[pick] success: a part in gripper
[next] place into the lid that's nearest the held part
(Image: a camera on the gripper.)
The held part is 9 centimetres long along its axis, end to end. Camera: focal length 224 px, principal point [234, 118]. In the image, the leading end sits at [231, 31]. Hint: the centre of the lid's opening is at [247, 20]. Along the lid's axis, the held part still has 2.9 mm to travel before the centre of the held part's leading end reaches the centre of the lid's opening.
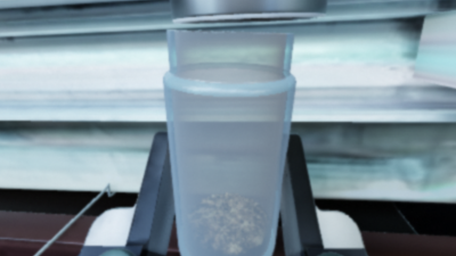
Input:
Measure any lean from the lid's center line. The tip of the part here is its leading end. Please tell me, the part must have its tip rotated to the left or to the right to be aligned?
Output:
To the left.
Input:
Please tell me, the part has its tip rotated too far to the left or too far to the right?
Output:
Too far to the right.
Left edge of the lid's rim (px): [181, 23]
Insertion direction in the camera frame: [-0.04, -0.93, -0.37]
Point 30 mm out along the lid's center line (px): [248, 112]
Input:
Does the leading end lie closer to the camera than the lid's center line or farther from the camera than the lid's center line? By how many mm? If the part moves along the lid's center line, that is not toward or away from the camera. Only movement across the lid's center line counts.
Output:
Hard to tell from this view: somewhere between 18 mm closer and 10 mm farther. A closer look or another angle would help.
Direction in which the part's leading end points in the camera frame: [0.02, -0.93, -0.36]
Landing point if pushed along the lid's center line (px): [230, 21]
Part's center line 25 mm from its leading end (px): [229, 107]
